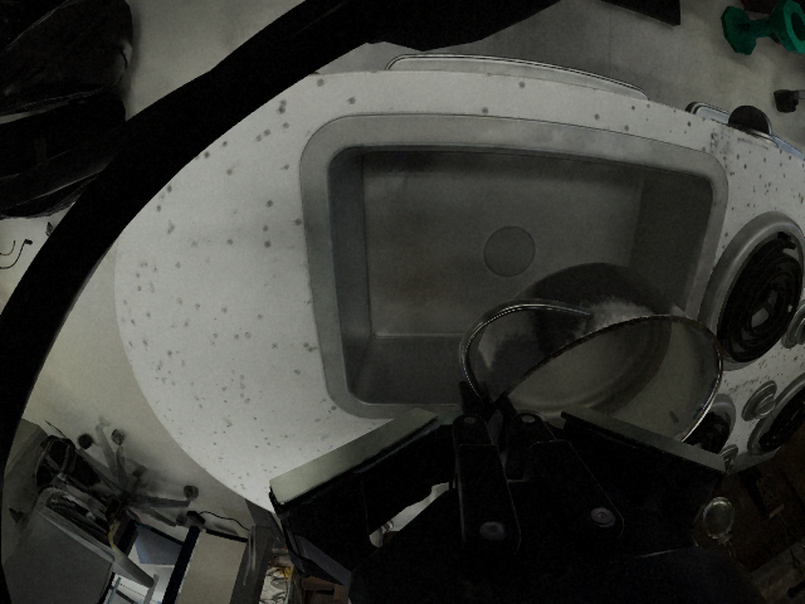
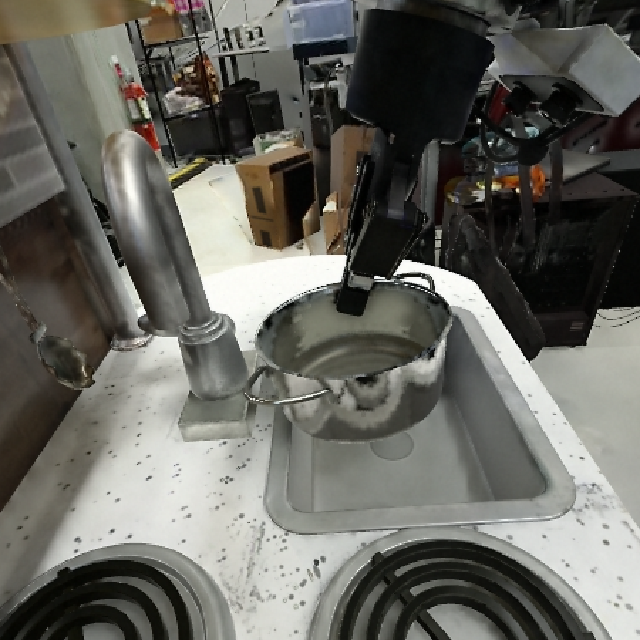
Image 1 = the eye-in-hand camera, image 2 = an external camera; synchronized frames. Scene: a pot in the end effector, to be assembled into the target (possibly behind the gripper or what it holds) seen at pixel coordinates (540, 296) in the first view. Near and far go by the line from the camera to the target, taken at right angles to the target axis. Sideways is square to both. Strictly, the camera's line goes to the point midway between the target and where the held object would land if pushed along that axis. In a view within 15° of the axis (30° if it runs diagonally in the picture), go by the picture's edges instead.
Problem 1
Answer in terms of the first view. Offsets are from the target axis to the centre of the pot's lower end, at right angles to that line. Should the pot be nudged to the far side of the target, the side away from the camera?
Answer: No

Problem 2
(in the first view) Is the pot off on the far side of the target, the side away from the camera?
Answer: Yes

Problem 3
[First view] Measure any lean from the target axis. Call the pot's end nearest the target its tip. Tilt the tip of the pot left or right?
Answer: Left

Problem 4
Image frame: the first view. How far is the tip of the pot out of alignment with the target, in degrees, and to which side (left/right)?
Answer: 4 degrees, right

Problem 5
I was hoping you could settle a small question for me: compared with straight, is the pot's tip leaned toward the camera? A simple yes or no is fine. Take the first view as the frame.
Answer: Yes
